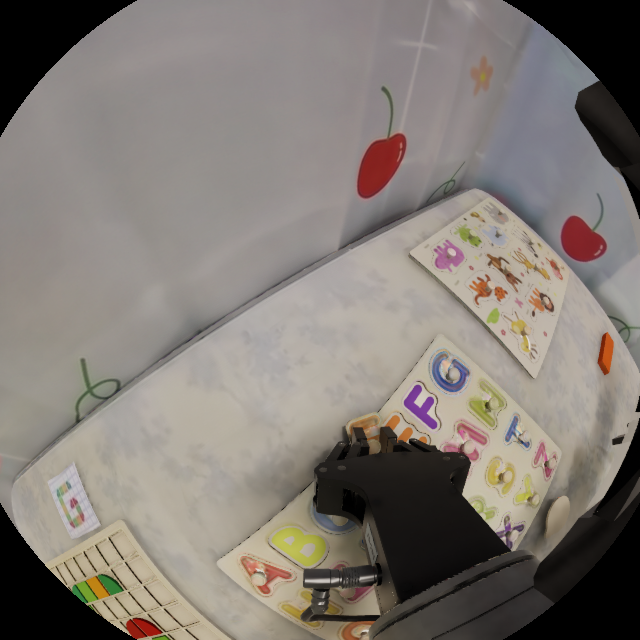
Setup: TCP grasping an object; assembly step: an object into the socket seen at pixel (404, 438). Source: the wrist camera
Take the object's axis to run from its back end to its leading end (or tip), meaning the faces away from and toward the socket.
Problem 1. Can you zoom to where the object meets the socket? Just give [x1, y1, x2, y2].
[250, 330, 480, 560]
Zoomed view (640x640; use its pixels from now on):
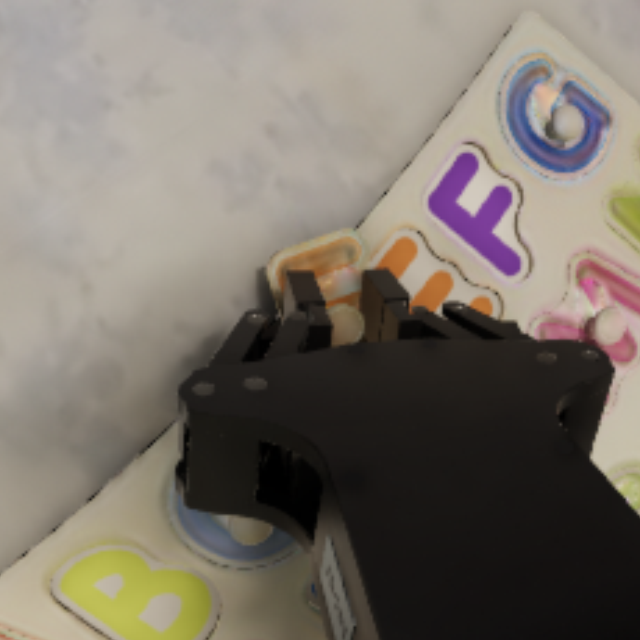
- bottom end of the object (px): [336, 312]
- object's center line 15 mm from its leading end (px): [349, 315]
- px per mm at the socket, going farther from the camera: 3.1
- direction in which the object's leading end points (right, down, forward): [-0.03, 0.40, 0.92]
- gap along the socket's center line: 6.2 mm
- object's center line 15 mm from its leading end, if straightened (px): [350, 311]
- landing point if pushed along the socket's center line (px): [331, 312]
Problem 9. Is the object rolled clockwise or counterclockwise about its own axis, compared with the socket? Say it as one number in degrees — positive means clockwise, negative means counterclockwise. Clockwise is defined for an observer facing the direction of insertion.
30
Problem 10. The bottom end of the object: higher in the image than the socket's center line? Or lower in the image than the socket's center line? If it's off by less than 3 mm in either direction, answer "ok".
ok
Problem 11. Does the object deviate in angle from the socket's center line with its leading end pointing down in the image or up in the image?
up
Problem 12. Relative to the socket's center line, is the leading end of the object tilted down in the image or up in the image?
up
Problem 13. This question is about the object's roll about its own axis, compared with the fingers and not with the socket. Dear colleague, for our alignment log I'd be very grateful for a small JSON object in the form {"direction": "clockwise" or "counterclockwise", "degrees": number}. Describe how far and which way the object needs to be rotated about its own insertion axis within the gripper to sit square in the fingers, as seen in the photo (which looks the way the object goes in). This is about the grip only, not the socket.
{"direction": "clockwise", "degrees": 20}
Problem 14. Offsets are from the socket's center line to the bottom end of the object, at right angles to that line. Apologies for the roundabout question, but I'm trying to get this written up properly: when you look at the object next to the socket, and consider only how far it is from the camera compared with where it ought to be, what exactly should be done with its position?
Move it farther from the camera
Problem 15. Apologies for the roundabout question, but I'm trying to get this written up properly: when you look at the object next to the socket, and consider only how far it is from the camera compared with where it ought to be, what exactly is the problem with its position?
It's too close to the camera
